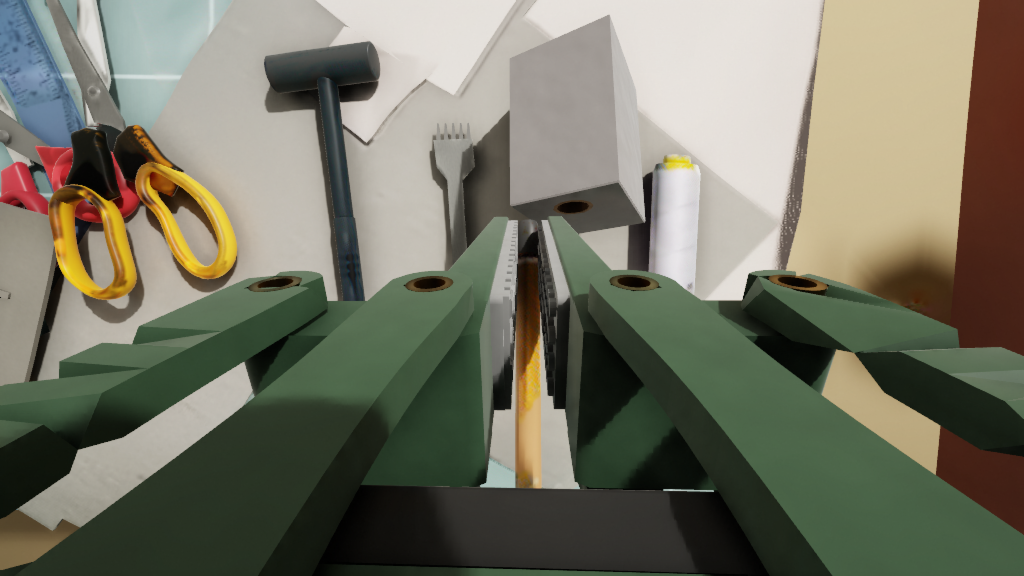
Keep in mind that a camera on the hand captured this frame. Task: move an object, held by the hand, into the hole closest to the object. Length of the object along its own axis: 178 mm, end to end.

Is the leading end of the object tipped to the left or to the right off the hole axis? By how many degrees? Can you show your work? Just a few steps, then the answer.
Leading end at (527, 222)
50 mm back along its center line: (527, 371)
If it were straight, that would be at (529, 371)
The difference has a component of 1.5 px to the left
At about 3.12 px/mm, that's 1.5 / 3.12 = 0.5 mm
Its back end leans asin(0.5 / 50) = 1° that way, so its leading end points to the right
Final answer: 1° right

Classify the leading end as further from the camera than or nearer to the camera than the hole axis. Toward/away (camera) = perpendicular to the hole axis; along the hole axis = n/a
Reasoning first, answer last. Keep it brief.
Leading end at (527, 222), hole at (573, 207)
Gap along the axis ≈ 7.2 mm
Pushed straight in, it lands at (527, 202)
Its miss has a component of 7.1 px nearer to the camera
Scale that way ≈ 1.11 px/mm
Offset = 7.1 / 1.11 = 6.4 mm
Final answer: Nearer

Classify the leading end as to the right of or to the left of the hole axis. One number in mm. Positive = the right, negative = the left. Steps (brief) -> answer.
Leading end at (527, 222), hole at (573, 207)
Gap along the axis ≈ 7.2 mm
Pushed straight in, it lands at (527, 202)
Its miss has a component of 45.5 px to the left
Scale that way ≈ 2.85 px/mm
Offset = 45.5 / 2.85 = 16.0 mm
Final answer: -16.0

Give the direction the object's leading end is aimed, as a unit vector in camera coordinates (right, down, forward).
[0.01, -0.98, 0.18]

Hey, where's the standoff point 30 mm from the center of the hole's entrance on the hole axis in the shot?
(575, 289)
